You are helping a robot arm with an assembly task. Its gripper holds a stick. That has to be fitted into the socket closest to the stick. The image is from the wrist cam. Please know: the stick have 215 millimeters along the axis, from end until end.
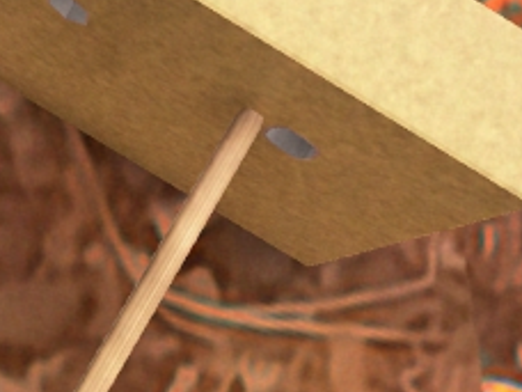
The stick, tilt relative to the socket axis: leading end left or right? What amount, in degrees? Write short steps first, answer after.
Leading end at (252, 114)
50 mm back along its center line: (116, 347)
If it were straight, that would be at (118, 347)
The difference has a component of 2.7 px left
At about 5.51 px/mm, that's 2.7 / 5.51 = 0.5 mm
Its rear end leans asin(0.5 / 50) = 1° that way, so its leading end points right
Final answer: 1 degree right

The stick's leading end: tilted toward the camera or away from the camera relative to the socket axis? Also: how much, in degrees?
3 degrees toward

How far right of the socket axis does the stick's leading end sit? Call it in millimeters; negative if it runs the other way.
-8.9

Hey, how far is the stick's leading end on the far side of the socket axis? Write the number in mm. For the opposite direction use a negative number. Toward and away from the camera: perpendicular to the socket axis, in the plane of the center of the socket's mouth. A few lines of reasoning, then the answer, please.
Leading end at (252, 114), socket at (290, 143)
Gap along the axis ≈ 0.9 mm
Pushed straight in, it lands at (254, 109)
Its miss has a component of 13.6 px toward the camera
Scale that way ≈ 2.35 px/mm
Offset = 13.6 / 2.35 = 5.8 mm
Final answer: -5.8

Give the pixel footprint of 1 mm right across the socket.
5.3

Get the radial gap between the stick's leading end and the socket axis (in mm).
10.7
